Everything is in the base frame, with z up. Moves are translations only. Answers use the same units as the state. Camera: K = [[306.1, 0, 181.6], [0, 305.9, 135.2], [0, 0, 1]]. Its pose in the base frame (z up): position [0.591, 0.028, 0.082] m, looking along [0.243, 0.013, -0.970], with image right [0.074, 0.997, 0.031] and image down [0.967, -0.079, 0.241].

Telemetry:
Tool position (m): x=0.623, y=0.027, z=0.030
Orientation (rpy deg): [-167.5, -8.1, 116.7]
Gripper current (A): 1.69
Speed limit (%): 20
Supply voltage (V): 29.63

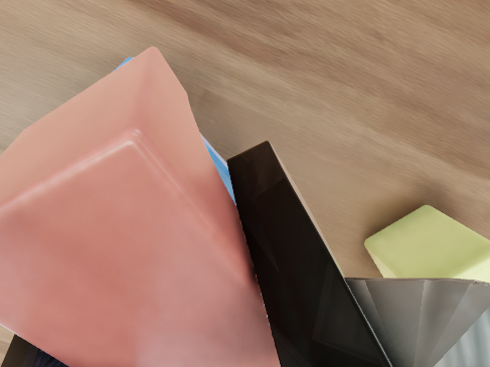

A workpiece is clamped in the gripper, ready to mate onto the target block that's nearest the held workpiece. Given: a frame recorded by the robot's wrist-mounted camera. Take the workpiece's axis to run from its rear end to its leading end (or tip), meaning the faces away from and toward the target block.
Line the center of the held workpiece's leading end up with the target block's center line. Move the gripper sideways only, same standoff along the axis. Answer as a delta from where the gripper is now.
x=0.002, y=-0.003, z=0.000
